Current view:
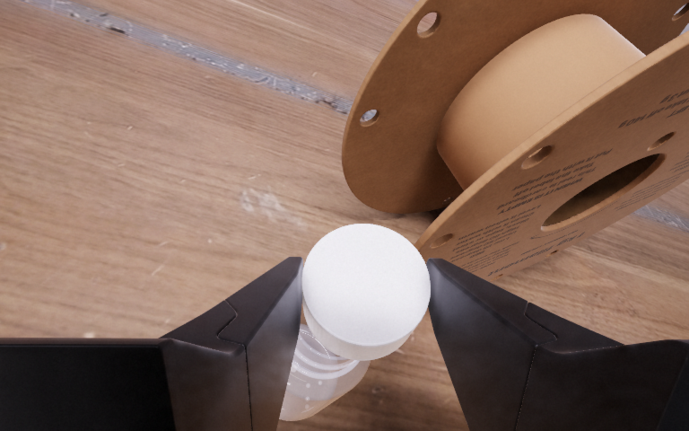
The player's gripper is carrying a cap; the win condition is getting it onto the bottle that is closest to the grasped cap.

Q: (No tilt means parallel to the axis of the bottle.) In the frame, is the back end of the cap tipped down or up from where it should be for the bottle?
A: down
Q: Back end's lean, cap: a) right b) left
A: b
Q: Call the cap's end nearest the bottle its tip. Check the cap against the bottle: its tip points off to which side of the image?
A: Right
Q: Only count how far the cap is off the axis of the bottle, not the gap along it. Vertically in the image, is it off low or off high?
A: High
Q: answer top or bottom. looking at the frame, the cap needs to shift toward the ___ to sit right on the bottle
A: bottom
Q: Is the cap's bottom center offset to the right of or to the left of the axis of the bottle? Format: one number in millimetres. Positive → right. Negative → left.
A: 5.7
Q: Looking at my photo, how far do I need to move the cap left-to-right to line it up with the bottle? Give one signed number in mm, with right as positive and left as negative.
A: -5.7 mm
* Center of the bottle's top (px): [336, 312]
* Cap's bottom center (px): [360, 300]
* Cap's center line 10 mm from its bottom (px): [363, 289]
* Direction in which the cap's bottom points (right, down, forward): [-0.06, 0.52, 0.85]
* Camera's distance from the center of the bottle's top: 12.9 cm
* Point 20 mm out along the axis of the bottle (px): [355, 286]
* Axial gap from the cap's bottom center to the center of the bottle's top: 8.5 mm
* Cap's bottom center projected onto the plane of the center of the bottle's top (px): [352, 310]
